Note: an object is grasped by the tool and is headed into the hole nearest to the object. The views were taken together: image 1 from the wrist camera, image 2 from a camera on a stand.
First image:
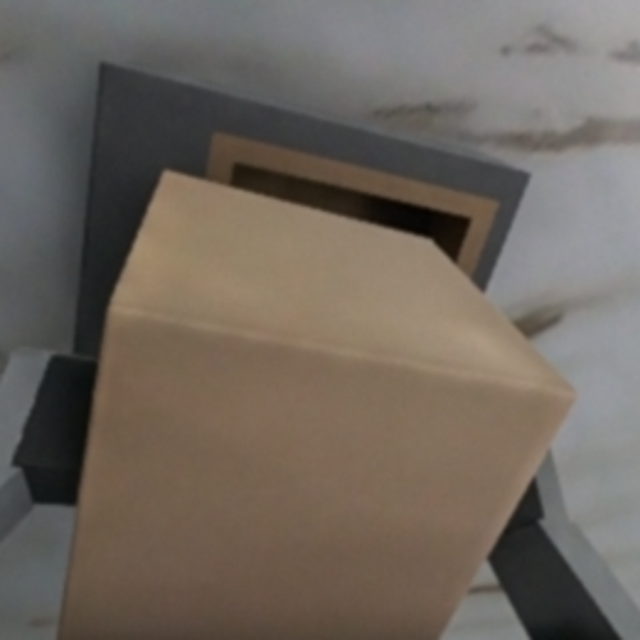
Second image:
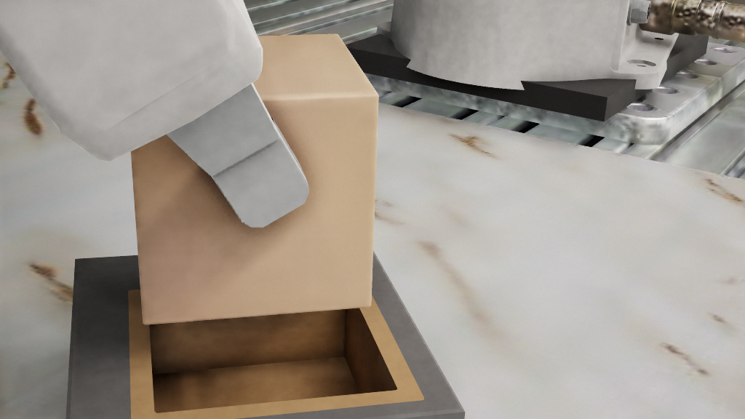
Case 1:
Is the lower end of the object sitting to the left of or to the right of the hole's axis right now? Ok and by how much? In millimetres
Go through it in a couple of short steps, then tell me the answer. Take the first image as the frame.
Leading end at (272, 324), hole at (328, 302)
Gap along the axis ≈ 15.9 mm
Pushed straight in, it lands at (270, 297)
Its miss has a component of 56.4 px to the left
Scale that way ≈ 3.76 px/mm
Offset = 56.4 / 3.76 = 15.0 mm
Answer: left, 15.0 mm

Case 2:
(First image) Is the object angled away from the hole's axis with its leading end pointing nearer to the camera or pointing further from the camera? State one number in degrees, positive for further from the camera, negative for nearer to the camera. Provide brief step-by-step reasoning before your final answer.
Leading end at (272, 324)
50 mm back along its center line: (290, 484)
If it were straight, that would be at (286, 477)
The difference has a component of 7.8 px further from the camera
At about 5.05 px/mm, that's 7.8 / 5.05 = 1.5 mm
Its back end leans asin(1.5 / 50) = 2° that way, so its leading end points nearer to the camera
Answer: -2

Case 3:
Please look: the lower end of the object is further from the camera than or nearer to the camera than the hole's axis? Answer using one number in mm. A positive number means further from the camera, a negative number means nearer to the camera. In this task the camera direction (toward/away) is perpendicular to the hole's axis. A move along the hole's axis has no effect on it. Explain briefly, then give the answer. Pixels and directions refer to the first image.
The first image: leading end at (272, 324), hole at (328, 302)
The second image: leading end at (250, 265), hole at (262, 339)
Let g be the gap along the axis, d the offset away from the first image's camera, and s the offset to the right in the first image
s ≈ -15.0 mm
In the first image it looks 1.0 mm out along the axis: 0.44 g + 0.89 d + 0.1 s = 1.0
In the second image it looks 21.4 mm out along the axis: 0.87 g - 0.26 d - 0.42 s = 21.4
Solving: g = 15.9 mm, d = -5.0 mm
Answer: -5.0

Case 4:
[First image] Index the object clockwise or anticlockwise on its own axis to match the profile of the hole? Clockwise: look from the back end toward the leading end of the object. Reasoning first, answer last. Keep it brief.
Across its leading end, its midline runs from (140, 299) to (389, 347)
Matched to the hole, that would run from (139, 304) to (391, 343)
So it's rolled about 2° clockwise
Answer: anticlockwise

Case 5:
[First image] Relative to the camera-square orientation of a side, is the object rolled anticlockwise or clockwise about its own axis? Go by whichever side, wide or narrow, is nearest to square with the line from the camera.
clockwise
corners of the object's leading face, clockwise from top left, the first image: (164, 169), (432, 238), (353, 440), (120, 407)
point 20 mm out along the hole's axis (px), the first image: (340, 338)
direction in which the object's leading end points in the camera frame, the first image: [-0.16, -0.42, 0.89]
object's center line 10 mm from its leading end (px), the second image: (249, 233)
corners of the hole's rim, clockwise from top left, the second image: (145, 296), (347, 282), (399, 390), (155, 413)
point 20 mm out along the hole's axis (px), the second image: (263, 275)
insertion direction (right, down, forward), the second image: [-0.04, 0.92, 0.38]
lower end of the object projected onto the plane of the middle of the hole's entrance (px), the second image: (250, 313)

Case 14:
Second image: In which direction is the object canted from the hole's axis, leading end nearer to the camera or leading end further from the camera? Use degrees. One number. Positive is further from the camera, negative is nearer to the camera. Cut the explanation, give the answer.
1
